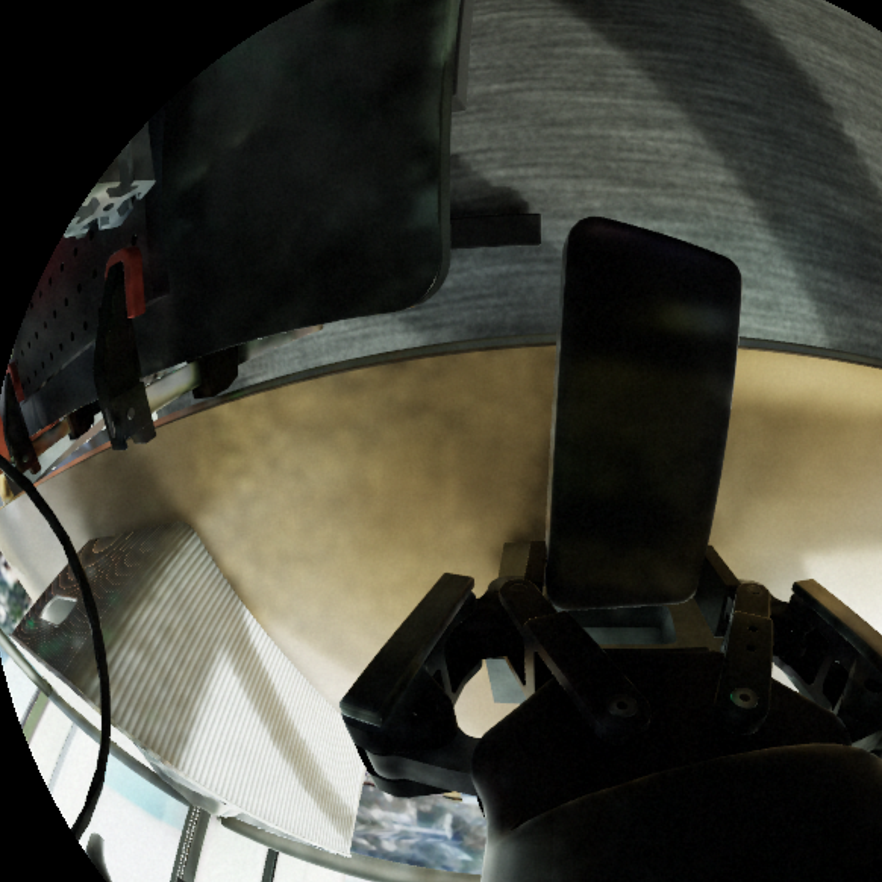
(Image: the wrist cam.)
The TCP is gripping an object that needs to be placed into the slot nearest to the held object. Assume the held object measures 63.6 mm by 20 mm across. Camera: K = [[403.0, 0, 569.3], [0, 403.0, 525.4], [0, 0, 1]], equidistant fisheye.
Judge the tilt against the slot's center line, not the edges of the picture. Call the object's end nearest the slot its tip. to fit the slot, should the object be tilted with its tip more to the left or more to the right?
left

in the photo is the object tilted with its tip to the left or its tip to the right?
right

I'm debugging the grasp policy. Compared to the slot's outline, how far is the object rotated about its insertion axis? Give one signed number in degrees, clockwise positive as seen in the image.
-5.0°

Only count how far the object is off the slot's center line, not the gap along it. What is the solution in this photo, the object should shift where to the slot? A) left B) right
A

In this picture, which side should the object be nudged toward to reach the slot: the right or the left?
It should be nudged toward the left.

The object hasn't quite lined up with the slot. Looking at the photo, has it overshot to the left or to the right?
It has overshot to the right.

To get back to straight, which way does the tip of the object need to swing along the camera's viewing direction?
Away from the camera

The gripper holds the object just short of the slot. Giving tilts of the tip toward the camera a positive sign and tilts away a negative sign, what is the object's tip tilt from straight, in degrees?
+10.6°

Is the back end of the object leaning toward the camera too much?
No
